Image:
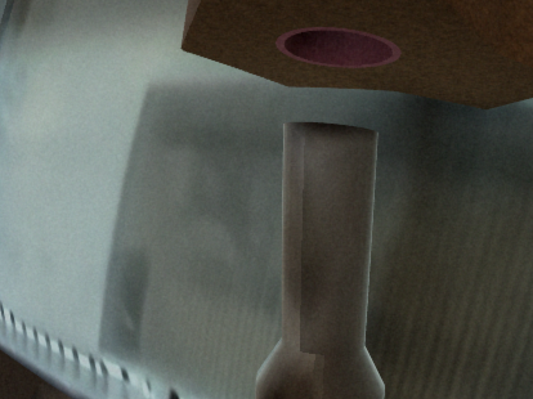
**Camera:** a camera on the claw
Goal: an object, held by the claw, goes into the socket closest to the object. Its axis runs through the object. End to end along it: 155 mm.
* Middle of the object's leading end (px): (331, 126)
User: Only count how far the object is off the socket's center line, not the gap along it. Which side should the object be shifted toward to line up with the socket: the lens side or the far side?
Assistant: the far side
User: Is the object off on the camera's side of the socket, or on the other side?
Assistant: the camera's side
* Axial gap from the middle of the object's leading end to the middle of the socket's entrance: 15.5 mm
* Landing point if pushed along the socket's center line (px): (338, 45)
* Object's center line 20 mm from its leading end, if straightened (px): (321, 237)
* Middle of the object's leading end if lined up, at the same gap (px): (331, 128)
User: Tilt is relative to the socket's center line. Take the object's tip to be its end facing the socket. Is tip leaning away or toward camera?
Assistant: toward
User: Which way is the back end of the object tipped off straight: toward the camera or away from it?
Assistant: The back end is tipped away from the camera.
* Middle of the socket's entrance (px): (338, 49)
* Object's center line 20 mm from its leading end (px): (321, 237)
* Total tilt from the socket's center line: 5°
